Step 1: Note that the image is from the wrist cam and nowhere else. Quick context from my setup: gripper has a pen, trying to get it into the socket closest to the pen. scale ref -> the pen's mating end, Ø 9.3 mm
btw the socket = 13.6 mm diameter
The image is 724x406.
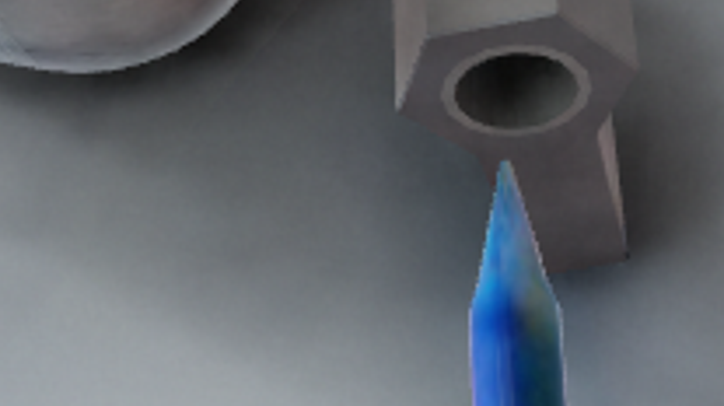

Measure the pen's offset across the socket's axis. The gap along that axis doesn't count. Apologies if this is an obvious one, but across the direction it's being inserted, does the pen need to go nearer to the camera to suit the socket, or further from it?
nearer

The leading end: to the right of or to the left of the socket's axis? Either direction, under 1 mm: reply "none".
left

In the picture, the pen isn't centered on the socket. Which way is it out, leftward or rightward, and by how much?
Leftward, 1.8 mm
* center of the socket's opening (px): (516, 92)
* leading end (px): (505, 162)
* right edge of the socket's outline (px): (579, 88)
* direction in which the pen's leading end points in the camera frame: [-0.08, -0.91, 0.41]
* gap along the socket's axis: 0.75 cm
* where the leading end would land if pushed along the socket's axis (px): (501, 106)
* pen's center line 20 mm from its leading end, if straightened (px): (517, 326)
